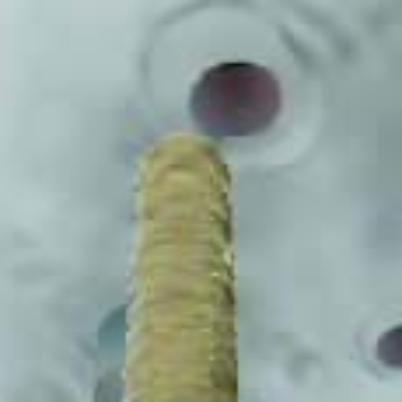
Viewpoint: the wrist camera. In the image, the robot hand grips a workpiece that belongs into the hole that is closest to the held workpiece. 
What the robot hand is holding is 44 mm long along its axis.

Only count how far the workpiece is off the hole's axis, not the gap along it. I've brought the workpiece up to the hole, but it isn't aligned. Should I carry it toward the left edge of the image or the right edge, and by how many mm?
The right edge, 4.8 mm

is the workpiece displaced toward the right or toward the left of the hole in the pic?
toward the left

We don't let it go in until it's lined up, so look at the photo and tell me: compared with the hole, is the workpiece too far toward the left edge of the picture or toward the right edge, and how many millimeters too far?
Toward the left edge, 4.8 mm

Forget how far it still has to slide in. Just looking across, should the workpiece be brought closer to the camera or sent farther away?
farther away

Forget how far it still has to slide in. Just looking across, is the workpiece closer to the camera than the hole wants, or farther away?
closer
